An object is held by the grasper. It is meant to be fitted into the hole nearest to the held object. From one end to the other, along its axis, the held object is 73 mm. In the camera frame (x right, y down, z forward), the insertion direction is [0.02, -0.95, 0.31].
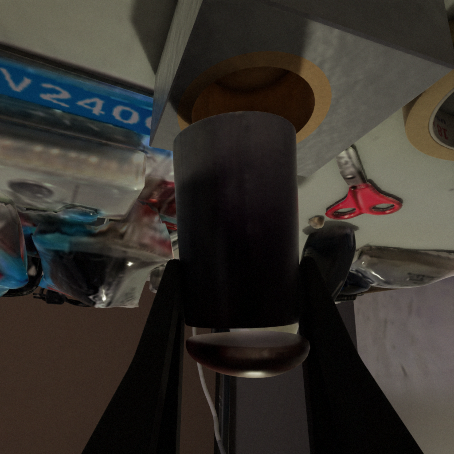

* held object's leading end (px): (232, 144)
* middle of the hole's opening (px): (251, 116)
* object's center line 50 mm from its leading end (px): (239, 294)
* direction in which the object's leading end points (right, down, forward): [-0.04, -0.99, 0.16]
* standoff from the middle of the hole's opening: 12.9 mm
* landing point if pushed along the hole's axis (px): (232, 111)
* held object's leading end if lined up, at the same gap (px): (251, 148)
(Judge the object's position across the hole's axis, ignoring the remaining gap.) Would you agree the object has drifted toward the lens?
Yes
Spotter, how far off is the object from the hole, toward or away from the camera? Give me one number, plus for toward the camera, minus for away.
+3.2 mm
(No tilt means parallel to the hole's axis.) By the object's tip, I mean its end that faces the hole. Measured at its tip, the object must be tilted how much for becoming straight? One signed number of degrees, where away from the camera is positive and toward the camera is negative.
+9°
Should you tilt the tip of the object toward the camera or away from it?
away
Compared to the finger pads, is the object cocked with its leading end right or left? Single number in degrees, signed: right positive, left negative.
-1
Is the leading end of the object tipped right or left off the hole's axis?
left
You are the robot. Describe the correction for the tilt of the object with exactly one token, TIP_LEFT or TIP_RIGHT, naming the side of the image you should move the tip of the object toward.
TIP_RIGHT
